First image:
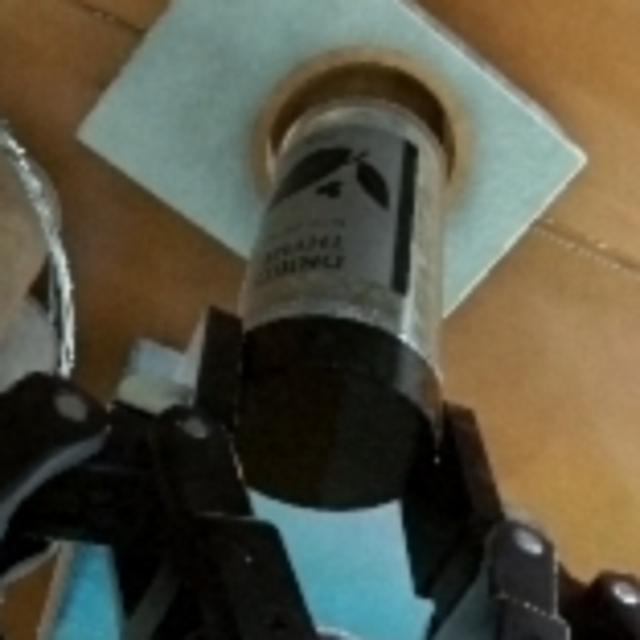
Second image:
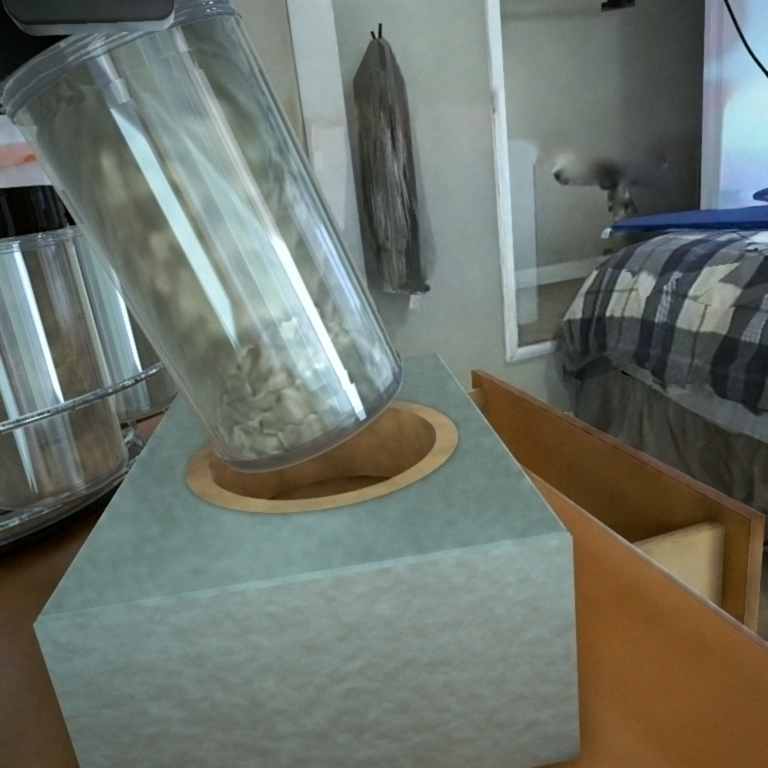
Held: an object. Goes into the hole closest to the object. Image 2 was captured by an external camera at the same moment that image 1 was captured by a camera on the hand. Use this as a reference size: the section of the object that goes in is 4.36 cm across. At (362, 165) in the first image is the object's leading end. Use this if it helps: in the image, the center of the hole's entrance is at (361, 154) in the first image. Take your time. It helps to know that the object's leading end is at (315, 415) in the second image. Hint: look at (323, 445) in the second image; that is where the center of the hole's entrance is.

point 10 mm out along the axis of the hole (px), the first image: (364, 167)
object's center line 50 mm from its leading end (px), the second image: (198, 196)
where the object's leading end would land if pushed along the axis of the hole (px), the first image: (360, 156)
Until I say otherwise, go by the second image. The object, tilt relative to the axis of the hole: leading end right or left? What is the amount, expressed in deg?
right, 18 degrees
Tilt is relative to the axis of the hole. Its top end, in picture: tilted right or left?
left
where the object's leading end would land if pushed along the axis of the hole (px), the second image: (320, 446)
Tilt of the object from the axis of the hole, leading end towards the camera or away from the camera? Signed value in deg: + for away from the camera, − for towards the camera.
2
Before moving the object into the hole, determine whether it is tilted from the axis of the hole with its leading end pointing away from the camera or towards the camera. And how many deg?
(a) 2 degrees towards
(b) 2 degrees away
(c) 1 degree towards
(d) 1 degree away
b
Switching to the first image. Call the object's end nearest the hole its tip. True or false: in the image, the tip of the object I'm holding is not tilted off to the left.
True
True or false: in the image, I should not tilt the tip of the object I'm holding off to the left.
False
